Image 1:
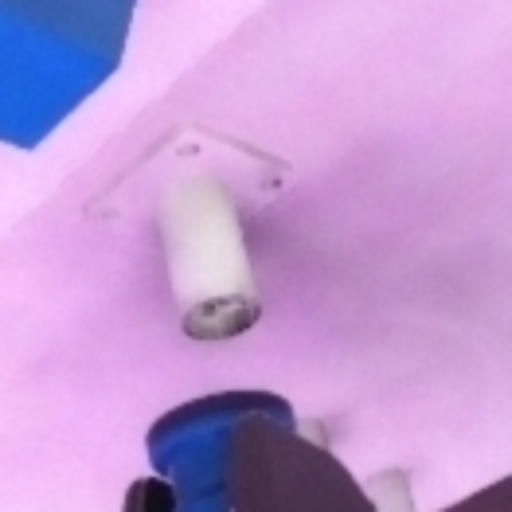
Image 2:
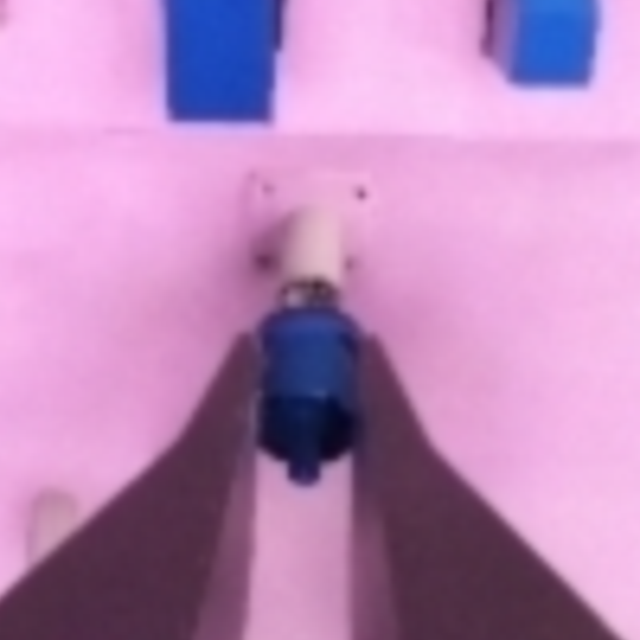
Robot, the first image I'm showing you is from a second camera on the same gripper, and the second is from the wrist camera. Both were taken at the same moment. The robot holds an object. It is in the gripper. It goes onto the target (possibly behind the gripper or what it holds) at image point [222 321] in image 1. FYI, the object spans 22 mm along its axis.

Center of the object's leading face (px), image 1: [218, 421]
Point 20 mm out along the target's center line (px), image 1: [268, 504]
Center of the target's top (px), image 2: [310, 301]
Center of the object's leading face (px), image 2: [308, 342]
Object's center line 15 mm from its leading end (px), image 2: [305, 433]
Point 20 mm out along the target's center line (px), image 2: [308, 413]
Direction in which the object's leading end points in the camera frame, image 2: [0.08, -0.59, 0.80]
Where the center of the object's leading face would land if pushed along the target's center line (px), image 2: [309, 278]
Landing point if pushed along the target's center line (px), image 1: [192, 314]
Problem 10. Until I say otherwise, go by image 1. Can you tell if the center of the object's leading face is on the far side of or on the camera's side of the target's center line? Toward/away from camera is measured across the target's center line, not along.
Camera's side
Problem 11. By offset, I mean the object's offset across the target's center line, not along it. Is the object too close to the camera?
Yes.
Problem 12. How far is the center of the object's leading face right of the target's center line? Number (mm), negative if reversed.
-3
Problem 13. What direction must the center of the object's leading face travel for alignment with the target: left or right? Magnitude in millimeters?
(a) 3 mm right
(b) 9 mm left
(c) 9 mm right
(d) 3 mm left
a
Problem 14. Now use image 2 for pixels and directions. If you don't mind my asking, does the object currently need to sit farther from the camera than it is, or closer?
farther
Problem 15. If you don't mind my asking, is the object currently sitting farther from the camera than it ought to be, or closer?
closer
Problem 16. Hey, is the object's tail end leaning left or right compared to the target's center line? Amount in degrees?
1° left
